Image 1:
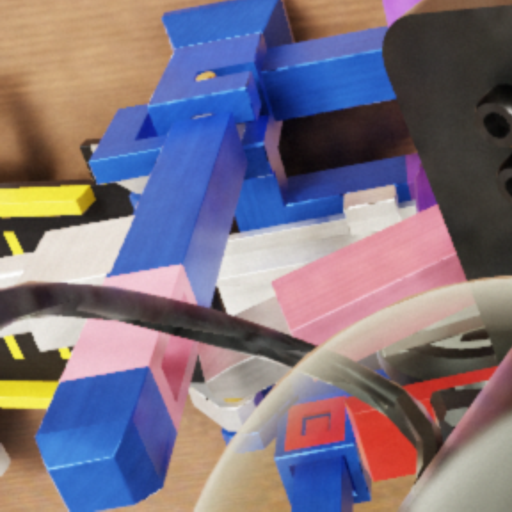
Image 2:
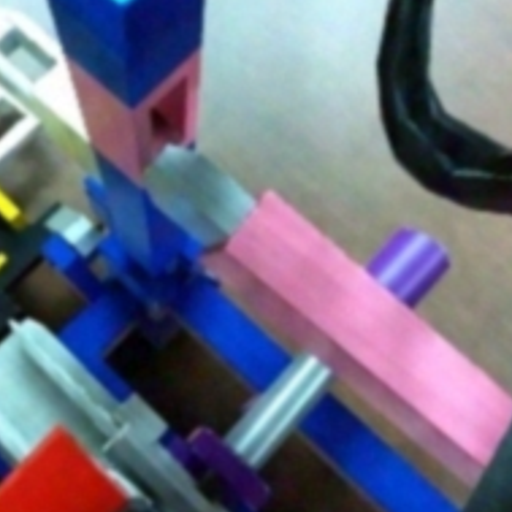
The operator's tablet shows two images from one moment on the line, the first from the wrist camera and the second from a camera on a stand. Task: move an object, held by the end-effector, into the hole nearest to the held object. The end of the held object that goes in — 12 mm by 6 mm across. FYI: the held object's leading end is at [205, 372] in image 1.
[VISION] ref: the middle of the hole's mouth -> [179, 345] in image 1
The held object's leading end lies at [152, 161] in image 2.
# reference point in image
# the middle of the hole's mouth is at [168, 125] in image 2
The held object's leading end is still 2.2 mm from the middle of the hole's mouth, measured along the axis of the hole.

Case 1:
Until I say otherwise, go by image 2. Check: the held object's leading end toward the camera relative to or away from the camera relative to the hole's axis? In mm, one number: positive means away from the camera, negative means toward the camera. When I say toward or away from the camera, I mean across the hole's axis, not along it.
-2
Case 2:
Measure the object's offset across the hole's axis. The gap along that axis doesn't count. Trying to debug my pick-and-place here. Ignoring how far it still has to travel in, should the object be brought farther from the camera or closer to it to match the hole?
Farther
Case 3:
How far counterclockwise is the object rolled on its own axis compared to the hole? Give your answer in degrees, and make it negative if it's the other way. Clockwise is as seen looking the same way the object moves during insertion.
1
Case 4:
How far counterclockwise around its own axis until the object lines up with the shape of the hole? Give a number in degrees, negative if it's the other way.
-1
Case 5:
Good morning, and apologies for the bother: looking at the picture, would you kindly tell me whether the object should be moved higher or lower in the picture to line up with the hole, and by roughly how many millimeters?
Higher, by 5 mm
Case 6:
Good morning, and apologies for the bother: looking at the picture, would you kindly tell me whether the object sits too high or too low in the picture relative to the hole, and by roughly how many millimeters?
Too low, by 5 mm
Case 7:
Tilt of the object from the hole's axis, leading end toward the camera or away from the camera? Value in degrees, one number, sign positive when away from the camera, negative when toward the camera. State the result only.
-18
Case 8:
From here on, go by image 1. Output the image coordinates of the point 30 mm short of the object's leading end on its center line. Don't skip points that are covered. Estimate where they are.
[394, 281]
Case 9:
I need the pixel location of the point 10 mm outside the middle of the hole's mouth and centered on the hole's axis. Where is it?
[248, 332]
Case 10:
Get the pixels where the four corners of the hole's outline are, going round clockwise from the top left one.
[181, 292], [195, 327], [176, 402], [160, 365]
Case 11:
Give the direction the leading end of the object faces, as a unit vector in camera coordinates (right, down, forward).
[-0.89, 0.41, -0.19]
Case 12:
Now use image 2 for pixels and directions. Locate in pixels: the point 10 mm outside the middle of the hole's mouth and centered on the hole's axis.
[223, 172]
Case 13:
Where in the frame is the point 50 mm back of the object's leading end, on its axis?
[426, 392]
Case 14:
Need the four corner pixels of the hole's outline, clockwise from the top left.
[149, 110], [187, 74], [184, 137], [153, 167]
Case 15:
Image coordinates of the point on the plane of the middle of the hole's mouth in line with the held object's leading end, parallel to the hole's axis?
[141, 151]
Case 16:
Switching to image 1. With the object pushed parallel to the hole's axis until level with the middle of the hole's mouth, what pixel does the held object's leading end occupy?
[190, 374]
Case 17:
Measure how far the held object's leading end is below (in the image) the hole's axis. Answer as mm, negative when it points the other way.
4
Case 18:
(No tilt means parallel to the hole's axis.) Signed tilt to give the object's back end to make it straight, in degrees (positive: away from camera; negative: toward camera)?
-10°
